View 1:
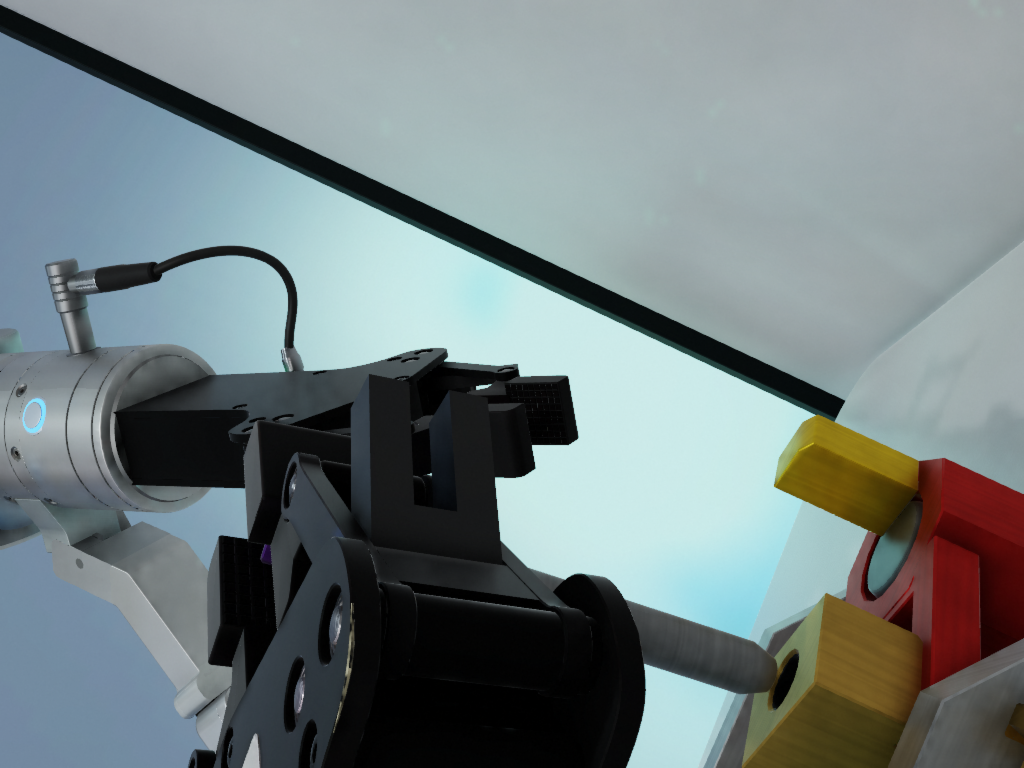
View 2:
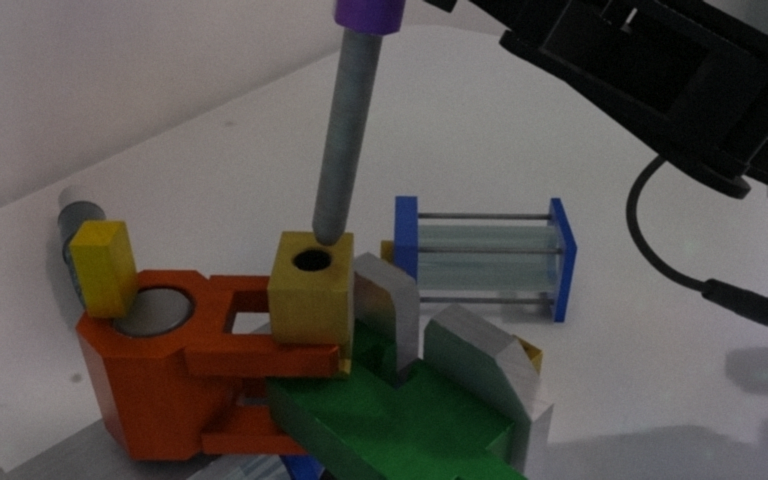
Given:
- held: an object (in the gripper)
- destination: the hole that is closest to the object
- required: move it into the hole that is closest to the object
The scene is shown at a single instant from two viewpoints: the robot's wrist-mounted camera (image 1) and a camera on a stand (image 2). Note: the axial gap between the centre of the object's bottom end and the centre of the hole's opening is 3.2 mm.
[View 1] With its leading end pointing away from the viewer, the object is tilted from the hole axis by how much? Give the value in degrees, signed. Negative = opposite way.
9
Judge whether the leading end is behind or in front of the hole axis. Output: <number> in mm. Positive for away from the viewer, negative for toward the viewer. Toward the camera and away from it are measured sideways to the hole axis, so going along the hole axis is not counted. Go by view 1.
-4.2
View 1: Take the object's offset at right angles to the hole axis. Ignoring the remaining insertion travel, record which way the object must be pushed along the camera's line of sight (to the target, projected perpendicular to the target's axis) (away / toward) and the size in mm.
Away, 4.2 mm
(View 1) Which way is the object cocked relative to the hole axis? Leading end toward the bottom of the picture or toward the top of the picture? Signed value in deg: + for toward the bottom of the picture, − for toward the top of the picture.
-7
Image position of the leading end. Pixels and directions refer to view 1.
[770, 675]
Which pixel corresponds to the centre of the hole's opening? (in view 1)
[783, 680]
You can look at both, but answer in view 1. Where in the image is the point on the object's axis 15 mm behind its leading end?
[677, 645]
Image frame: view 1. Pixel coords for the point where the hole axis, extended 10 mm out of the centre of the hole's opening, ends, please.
[723, 652]
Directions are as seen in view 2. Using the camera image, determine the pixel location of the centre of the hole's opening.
[313, 259]
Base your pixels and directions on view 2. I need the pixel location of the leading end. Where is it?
[326, 240]
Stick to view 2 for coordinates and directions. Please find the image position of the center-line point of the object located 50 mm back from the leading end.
[363, 34]
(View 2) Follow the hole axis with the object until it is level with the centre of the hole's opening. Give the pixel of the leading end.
[326, 252]
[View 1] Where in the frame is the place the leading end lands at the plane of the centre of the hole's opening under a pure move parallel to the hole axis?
[790, 685]
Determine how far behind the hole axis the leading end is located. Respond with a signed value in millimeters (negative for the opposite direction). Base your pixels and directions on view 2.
2.6
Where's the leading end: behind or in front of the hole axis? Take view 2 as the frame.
Behind
